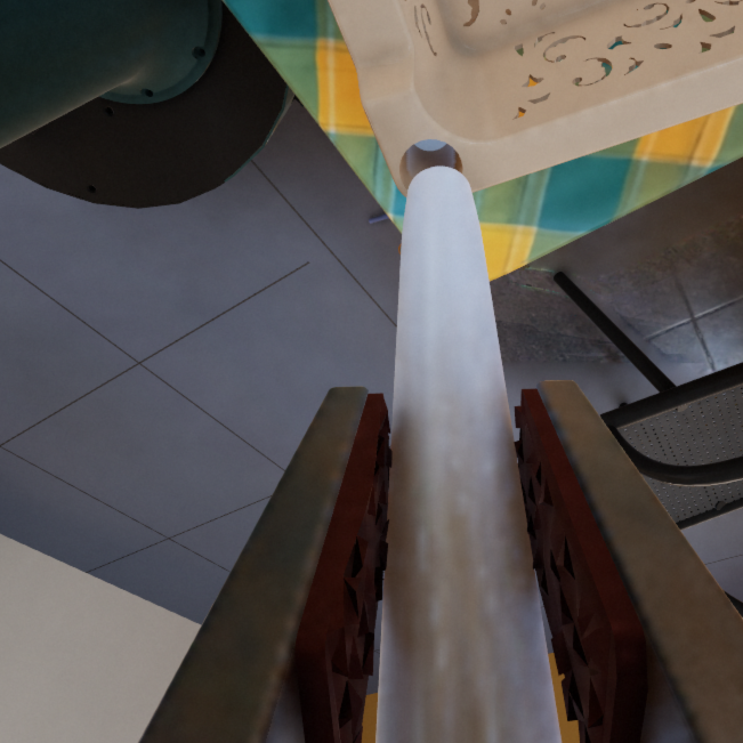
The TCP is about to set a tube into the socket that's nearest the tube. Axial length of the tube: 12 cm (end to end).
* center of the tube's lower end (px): (439, 195)
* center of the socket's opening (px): (430, 170)
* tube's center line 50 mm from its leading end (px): (447, 346)
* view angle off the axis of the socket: 23 degrees
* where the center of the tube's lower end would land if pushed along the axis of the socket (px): (438, 169)
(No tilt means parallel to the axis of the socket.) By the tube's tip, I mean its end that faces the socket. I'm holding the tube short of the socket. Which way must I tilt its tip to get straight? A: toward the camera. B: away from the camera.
B
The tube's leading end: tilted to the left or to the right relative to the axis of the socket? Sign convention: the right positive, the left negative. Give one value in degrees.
-1
